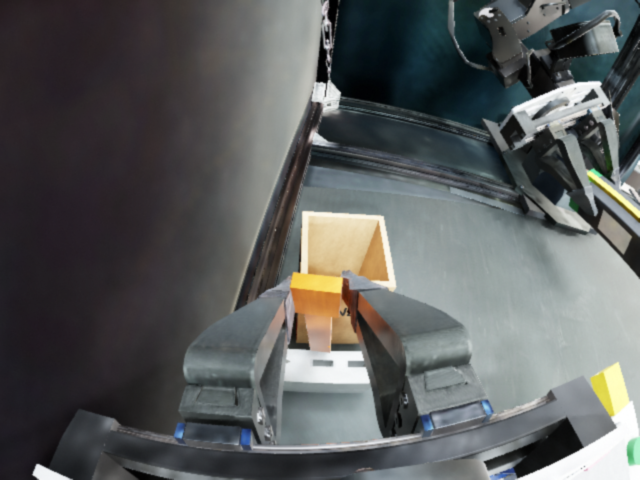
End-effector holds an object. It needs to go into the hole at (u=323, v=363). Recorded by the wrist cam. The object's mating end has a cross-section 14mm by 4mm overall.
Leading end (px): (320, 349)
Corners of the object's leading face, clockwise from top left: (311, 345), (330, 347), (330, 353), (310, 350)
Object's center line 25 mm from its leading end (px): (319, 337)
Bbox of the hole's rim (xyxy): [312, 359, 333, 366]
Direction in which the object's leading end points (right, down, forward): [0.02, 0.62, 0.78]
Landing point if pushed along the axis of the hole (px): (320, 350)
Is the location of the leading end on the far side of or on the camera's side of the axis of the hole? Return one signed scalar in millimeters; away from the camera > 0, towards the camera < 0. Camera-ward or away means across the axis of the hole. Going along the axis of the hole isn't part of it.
8.1
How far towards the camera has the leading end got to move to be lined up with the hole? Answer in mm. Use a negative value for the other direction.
8.1
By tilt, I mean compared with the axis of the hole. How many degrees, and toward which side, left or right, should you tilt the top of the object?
6.5 degrees, right
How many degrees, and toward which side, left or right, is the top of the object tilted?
6.5 degrees, left
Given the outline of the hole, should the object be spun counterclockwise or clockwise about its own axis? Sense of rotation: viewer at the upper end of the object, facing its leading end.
Counterclockwise
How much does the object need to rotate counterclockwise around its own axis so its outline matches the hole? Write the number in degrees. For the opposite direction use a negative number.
7.1
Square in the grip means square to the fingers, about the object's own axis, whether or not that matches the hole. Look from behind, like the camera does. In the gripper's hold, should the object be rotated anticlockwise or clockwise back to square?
It should be rotated anticlockwise by 10.7 degrees.
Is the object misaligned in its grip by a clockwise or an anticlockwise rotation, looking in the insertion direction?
Clockwise
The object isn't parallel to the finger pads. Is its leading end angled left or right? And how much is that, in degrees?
0.3° right
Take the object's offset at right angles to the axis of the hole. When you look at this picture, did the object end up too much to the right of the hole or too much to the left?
left
